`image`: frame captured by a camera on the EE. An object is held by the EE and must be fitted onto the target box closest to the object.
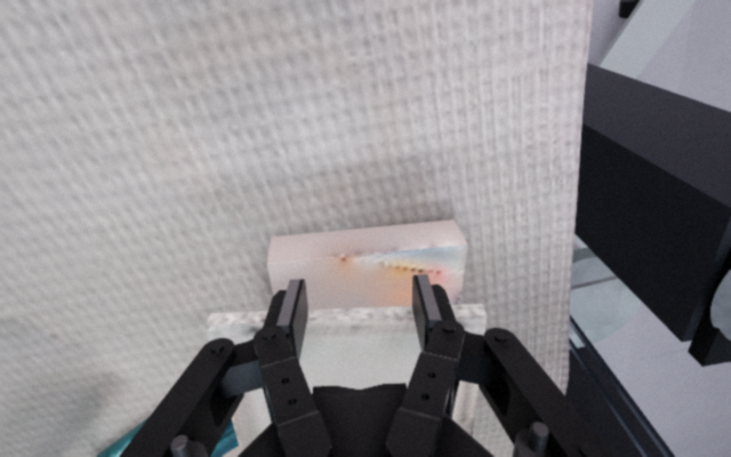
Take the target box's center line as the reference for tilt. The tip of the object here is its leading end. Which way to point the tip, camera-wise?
Toward the camera.
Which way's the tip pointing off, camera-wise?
Away from the camera.
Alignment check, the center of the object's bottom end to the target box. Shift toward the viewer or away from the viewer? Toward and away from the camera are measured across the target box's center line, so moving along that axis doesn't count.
toward
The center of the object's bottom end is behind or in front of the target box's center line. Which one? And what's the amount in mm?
behind, 3.4 mm
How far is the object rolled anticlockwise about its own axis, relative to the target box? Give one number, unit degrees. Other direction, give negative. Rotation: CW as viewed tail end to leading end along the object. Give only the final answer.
-1
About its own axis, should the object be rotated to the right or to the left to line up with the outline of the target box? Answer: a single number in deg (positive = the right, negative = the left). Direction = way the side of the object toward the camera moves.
-1
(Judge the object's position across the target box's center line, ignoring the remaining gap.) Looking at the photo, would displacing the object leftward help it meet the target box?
No
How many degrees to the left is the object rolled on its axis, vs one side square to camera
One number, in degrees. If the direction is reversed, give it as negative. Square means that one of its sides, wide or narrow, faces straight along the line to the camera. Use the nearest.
2
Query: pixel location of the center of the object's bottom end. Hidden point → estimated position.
[352, 374]
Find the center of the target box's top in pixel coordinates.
[371, 311]
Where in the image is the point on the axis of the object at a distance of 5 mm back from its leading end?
[352, 381]
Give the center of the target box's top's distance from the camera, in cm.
28.1 cm
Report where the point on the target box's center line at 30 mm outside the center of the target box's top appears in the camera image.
[377, 346]
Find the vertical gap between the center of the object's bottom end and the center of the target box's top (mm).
44.8 mm
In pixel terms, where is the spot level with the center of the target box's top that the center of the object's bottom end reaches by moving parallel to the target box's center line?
[347, 319]
